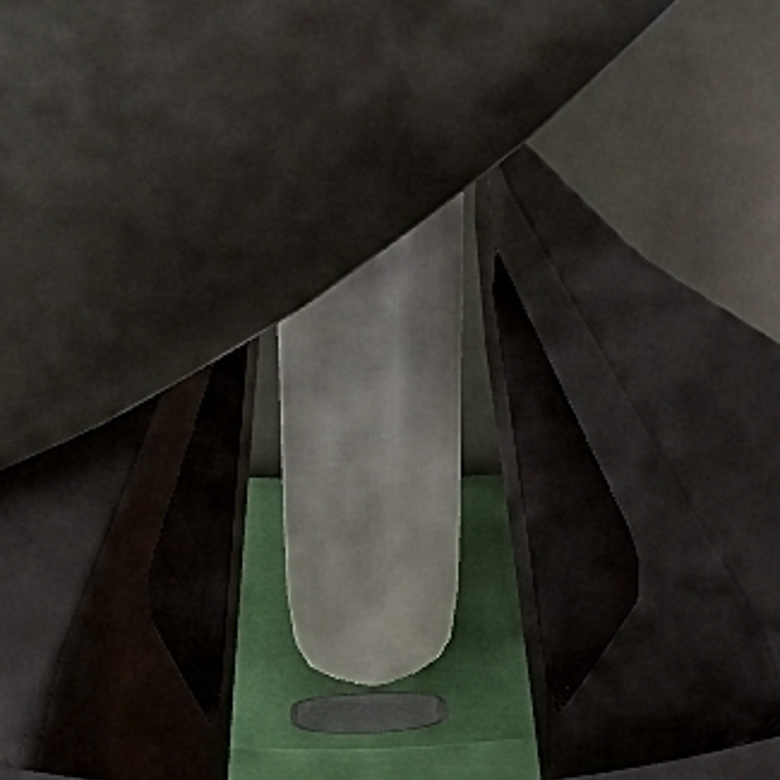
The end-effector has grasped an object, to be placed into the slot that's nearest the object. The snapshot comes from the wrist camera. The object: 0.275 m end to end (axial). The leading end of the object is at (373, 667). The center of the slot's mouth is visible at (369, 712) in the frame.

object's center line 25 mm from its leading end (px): (373, 590)
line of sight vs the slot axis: 29 deg
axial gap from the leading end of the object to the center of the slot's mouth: 18 mm
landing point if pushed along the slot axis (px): (368, 713)
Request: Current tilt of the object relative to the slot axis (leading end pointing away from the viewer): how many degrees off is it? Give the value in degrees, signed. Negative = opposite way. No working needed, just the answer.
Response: 1
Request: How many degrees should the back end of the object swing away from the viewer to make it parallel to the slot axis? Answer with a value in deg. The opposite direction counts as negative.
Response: 1
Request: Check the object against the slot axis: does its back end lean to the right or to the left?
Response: left
